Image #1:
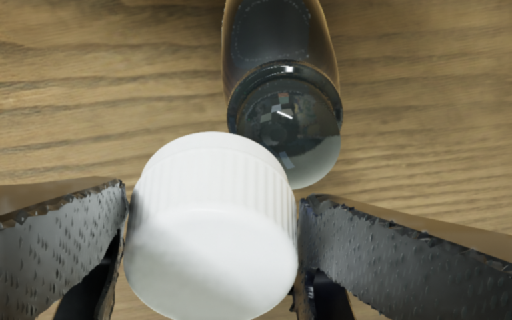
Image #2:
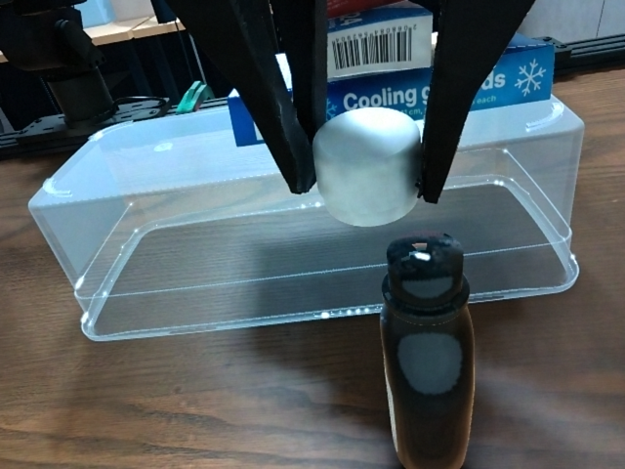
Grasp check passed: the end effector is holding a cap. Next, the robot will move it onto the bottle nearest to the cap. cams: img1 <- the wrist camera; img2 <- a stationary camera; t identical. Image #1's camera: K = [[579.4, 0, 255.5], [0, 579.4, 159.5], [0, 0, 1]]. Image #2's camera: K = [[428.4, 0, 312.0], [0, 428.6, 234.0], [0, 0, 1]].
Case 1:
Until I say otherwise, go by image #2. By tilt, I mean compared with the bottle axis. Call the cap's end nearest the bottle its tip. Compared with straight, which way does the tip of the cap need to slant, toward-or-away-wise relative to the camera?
Toward the camera
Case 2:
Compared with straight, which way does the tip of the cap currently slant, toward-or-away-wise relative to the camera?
Away from the camera
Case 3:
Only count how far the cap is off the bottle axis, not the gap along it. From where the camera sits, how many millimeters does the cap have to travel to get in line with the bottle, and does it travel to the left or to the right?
15.5 mm, to the right
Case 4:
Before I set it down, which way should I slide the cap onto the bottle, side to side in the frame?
Right
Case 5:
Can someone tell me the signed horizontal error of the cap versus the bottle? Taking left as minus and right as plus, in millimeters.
-15.5 mm
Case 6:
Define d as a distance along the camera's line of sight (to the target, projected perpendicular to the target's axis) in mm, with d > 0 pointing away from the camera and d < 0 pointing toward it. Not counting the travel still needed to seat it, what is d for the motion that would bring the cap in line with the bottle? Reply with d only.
-2.5
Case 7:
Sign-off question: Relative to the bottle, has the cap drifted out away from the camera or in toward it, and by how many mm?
Out away from the camera, 2.5 mm
